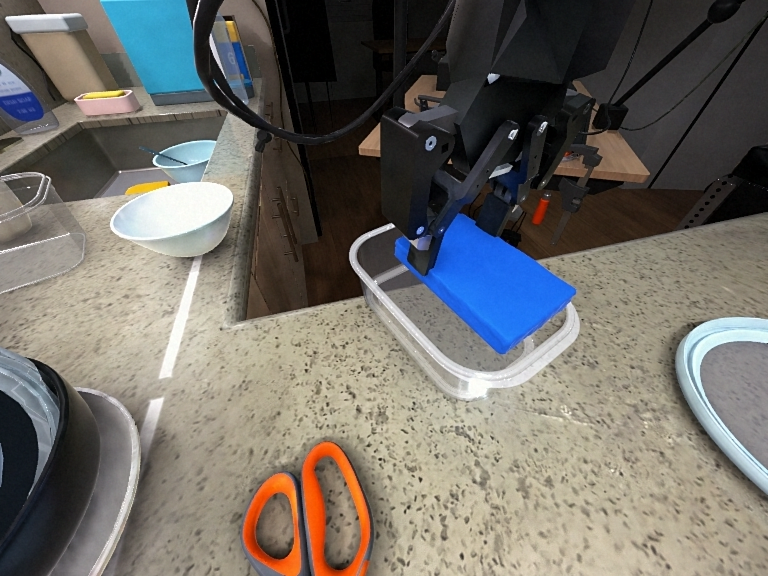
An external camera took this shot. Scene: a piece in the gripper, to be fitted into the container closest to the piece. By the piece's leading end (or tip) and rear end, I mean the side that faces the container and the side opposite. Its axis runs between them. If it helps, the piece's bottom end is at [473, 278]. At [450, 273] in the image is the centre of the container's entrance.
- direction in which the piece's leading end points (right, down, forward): [-0.02, 0.68, 0.73]
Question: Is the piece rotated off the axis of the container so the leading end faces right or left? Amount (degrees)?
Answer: left, 2°
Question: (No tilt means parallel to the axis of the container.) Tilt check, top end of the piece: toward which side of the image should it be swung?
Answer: Left
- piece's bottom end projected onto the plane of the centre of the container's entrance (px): [470, 291]
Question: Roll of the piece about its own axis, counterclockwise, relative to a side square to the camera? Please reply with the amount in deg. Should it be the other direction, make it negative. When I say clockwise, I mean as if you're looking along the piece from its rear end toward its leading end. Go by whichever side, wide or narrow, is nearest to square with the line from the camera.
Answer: -31
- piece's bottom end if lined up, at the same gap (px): [453, 260]
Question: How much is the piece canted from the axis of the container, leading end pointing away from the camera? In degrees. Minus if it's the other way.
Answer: 0
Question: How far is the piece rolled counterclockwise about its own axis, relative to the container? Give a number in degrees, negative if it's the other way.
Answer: 0
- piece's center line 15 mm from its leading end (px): [479, 264]
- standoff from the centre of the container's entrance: 14.8 mm
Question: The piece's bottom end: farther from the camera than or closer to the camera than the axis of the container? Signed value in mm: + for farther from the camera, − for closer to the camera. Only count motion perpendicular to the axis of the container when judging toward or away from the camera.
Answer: -16.7
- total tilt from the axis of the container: 2°
